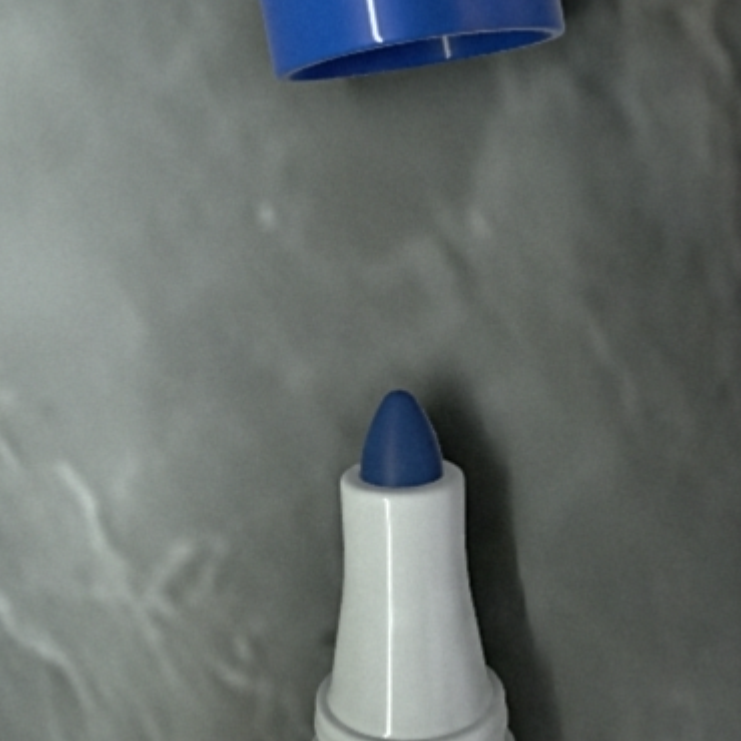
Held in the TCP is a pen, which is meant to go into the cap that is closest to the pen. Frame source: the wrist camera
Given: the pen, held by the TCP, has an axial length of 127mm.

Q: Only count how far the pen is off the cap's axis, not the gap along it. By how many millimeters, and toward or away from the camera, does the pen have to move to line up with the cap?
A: 2.1 mm toward the camera.
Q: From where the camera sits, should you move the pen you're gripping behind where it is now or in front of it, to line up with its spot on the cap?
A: In front
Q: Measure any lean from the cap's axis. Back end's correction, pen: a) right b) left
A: a
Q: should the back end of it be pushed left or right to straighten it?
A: right
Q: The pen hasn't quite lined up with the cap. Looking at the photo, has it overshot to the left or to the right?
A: It has overshot to the left.
